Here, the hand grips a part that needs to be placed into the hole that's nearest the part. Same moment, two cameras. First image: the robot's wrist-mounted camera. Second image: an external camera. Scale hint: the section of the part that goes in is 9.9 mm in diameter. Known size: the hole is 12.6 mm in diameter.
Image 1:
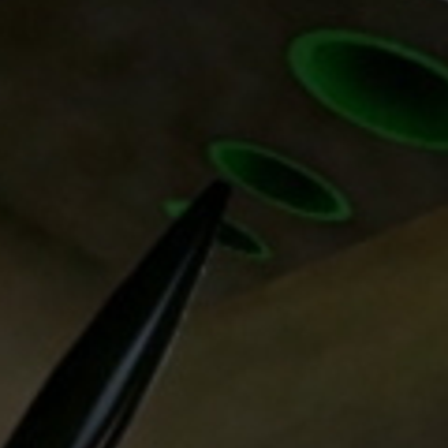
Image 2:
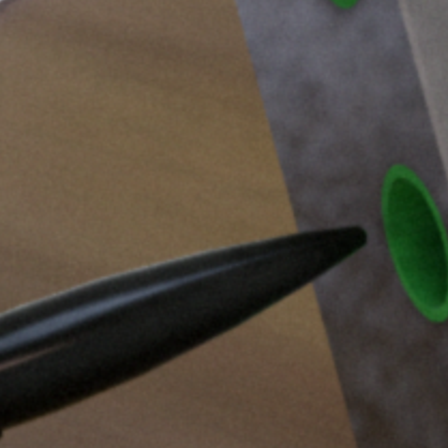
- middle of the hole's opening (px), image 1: (278, 181)
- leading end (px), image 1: (226, 179)
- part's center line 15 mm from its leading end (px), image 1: (144, 312)
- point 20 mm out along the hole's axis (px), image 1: (180, 359)
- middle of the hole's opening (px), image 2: (416, 243)
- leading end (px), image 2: (367, 232)
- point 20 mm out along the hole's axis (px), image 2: (214, 302)
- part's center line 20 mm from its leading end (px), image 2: (171, 307)
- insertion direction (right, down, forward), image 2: [0.92, -0.24, 0.32]
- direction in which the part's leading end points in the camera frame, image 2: [0.90, -0.33, 0.28]
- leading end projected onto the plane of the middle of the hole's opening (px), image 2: (393, 225)
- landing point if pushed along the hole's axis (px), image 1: (240, 154)

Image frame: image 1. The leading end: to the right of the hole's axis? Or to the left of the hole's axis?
left

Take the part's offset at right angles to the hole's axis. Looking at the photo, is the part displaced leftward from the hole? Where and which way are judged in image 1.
Yes

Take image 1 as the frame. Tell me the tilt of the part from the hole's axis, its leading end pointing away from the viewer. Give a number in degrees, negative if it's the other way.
-5

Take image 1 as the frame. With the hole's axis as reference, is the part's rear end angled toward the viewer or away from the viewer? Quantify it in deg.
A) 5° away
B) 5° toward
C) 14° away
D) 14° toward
A

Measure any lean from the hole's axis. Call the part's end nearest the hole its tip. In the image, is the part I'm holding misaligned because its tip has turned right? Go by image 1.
Yes

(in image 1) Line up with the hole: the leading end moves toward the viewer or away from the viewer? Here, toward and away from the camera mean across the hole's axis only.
away
